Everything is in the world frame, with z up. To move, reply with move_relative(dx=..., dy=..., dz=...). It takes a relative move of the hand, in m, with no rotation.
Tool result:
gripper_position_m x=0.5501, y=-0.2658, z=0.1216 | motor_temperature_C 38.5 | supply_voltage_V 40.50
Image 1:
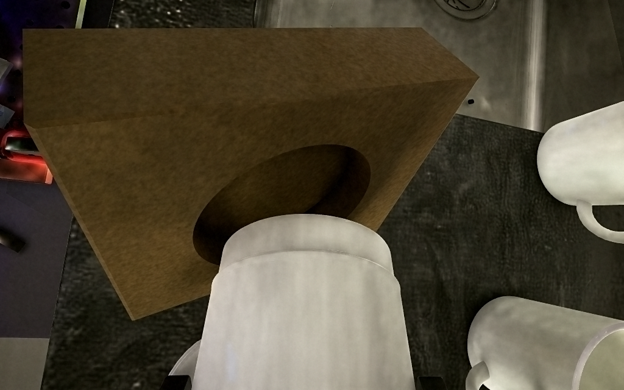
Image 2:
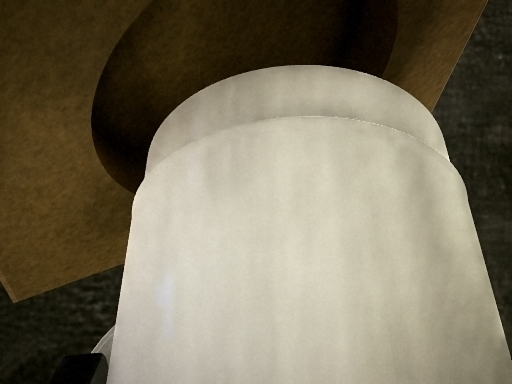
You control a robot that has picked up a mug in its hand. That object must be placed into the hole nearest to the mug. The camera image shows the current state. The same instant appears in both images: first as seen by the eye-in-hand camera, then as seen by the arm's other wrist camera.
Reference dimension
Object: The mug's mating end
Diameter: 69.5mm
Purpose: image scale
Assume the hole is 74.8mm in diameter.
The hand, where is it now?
x=0.5501, y=-0.2658, z=0.1216
